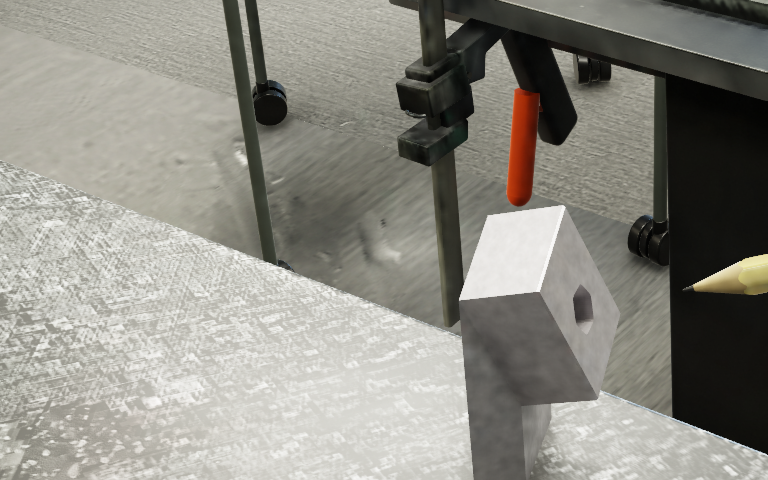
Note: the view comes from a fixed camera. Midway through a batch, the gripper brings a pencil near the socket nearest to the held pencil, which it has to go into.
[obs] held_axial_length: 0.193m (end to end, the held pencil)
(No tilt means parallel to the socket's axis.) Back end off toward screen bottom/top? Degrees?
Toward screen top, 5.1°
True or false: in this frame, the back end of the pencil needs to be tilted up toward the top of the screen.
False
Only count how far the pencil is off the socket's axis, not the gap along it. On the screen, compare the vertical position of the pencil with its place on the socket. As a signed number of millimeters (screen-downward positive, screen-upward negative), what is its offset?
-2 mm
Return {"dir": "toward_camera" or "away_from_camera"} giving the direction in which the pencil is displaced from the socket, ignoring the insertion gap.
{"dir": "away_from_camera"}
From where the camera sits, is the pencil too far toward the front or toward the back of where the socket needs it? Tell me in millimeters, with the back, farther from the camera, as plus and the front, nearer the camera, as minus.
+1 mm
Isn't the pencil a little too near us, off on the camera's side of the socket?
No
